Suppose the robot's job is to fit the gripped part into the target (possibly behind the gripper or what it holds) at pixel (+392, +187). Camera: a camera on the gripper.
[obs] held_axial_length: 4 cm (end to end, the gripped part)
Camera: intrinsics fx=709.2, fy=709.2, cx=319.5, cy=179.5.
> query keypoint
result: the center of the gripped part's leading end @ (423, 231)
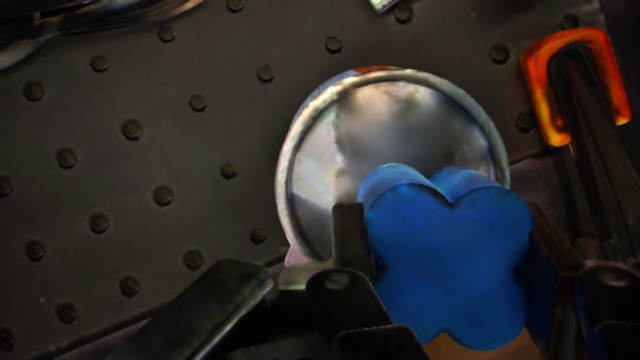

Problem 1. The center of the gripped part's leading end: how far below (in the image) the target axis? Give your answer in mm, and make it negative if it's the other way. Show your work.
Leading end at (423, 231), target at (392, 187)
Gap along the axis ≈ 3.6 mm
Pushed straight in, it lands at (421, 228)
Its miss has a component of 40.5 px down in the image
Scale that way ≈ 3.54 px/mm
Offset = 40.5 / 3.54 = 11.4 mm
Final answer: 11.4

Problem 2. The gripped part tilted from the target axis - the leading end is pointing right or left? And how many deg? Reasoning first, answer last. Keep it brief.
Leading end at (423, 231)
30 mm back along its center line: (441, 258)
If it were straight, that would be at (444, 264)
The difference has a component of 3.3 px left
At about 4.33 px/mm, that's 3.3 / 4.33 = 0.8 mm
Its tail end leans asin(0.8 / 30) = 2° that way, so its leading end points right
Final answer: Right, 2°

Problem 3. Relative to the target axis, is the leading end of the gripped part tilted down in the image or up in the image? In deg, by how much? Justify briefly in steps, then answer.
Leading end at (423, 231)
30 mm back along its center line: (441, 258)
If it were straight, that would be at (444, 264)
The difference has a component of 6.2 px up in the image
At about 4.18 px/mm, that's 6.2 / 4.18 = 1.5 mm
Its tail end leans asin(1.5 / 30) = 3° that way, so its leading end points down in the image
Final answer: Down, 3°

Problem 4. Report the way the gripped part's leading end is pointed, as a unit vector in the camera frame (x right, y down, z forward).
[0.01, -0.13, 0.99]

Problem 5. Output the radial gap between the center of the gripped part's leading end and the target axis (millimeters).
14.2 mm
